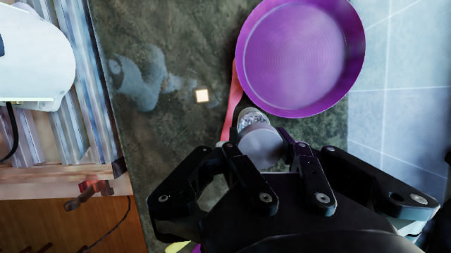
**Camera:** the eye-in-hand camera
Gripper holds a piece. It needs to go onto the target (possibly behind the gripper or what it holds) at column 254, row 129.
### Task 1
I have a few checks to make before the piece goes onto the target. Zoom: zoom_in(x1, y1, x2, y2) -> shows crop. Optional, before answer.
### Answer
zoom_in(210, 110, 310, 210)
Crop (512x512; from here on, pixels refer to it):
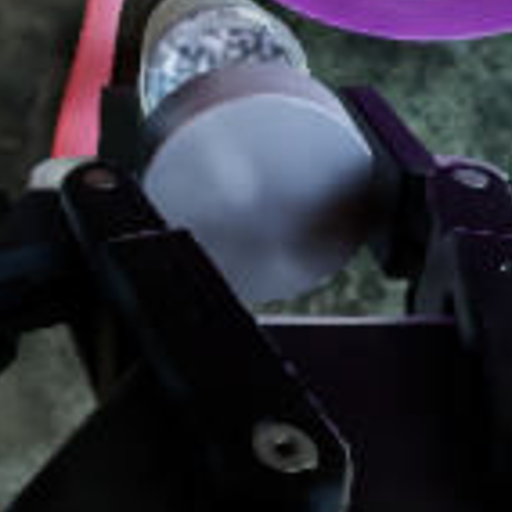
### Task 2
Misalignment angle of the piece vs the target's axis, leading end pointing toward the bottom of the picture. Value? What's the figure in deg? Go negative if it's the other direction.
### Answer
-13
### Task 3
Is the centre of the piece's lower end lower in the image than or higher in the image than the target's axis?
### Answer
Lower
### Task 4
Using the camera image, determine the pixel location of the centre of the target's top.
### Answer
x=227, y=97
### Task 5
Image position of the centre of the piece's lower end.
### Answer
x=243, y=165
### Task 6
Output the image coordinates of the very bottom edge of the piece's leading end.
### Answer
x=235, y=257
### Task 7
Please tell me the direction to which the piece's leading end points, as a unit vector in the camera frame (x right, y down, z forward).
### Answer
[0.01, -0.40, 0.92]
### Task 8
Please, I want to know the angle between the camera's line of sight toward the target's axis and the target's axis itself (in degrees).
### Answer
13
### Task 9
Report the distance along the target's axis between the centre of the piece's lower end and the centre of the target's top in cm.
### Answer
Hard to tell from nearly end-on: probably 3.20 to 5.30 cm. A look from the side would help.
